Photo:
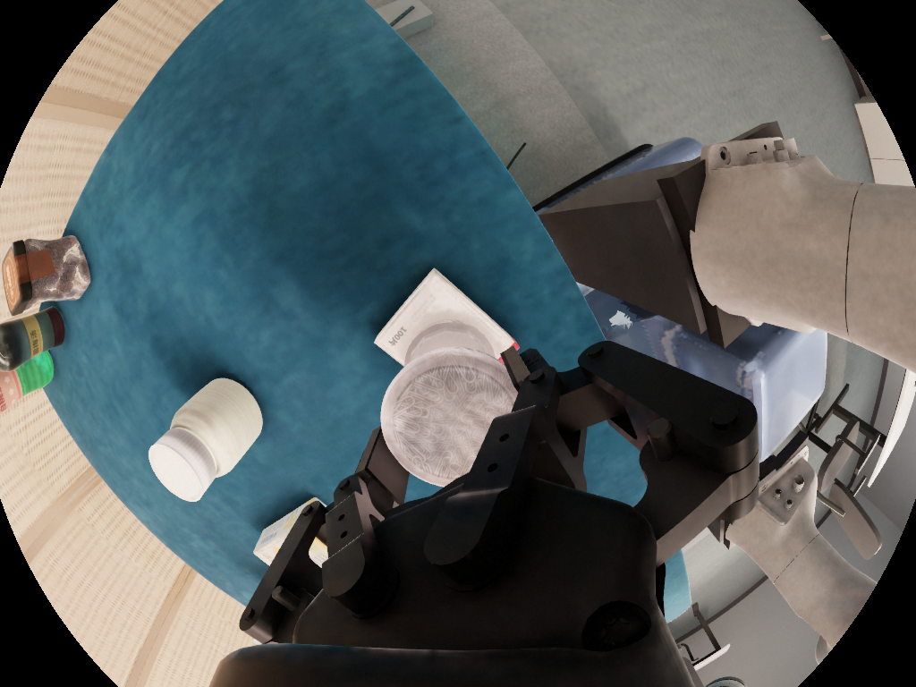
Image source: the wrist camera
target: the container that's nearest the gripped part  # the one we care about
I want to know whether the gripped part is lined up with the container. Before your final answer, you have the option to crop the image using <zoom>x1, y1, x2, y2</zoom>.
<zoom>350, 290, 620, 560</zoom>
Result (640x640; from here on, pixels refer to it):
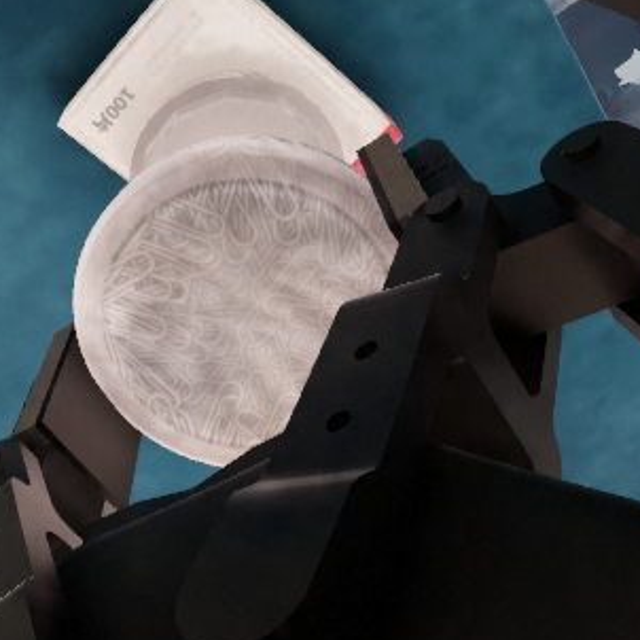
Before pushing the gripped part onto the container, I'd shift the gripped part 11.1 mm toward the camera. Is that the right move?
No. That move goes the wrong way. Swing the gripped part's tail end 6 degrees right and 9 degrees away from the camera, pivoting on its leading end. Move the gripped part 11.1 mm away from the camera. Then slide it straight on.
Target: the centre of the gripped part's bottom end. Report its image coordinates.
(252, 302)
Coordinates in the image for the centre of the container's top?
(239, 193)
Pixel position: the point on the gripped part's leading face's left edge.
(88, 313)
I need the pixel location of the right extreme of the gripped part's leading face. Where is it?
(422, 285)
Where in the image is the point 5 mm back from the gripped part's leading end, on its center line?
(250, 313)
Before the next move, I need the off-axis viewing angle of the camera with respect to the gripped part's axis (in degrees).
23 degrees
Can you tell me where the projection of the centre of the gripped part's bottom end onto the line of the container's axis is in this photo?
(260, 351)
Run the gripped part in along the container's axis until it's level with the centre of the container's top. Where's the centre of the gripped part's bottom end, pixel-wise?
(234, 156)
